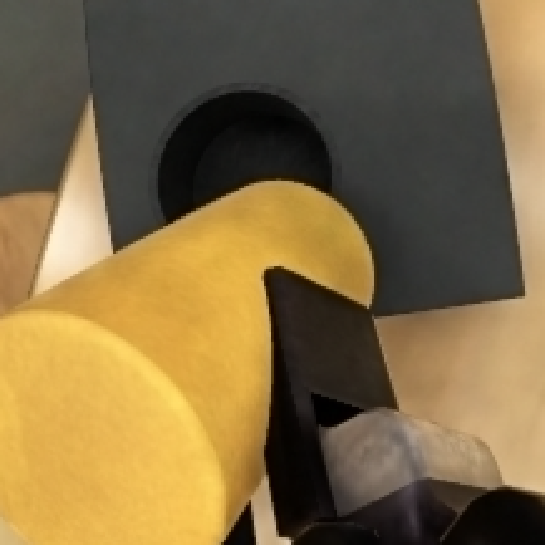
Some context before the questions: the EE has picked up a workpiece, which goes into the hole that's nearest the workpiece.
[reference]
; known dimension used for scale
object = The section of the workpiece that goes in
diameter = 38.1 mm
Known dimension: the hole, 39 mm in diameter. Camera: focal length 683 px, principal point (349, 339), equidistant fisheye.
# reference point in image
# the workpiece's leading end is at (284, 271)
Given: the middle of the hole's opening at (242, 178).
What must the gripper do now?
Swing the workpiece's tail end 10.9° right and 14.6° up in the image, pivoting on its leading end. Move the workpiece 10 mm left and 20 mm up in the image. Then slide it straight in.
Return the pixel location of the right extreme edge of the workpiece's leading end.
(375, 276)
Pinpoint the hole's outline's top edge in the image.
(242, 90)
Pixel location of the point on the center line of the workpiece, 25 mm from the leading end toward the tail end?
(236, 314)
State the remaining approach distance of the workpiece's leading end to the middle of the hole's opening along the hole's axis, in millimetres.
Unclear from nearly end-on: roughly 1 to 16 mm. A side view would help.
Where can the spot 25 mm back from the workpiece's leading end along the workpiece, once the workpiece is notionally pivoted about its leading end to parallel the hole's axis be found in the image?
(262, 277)
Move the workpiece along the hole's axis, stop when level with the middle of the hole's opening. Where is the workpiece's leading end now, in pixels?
(289, 269)
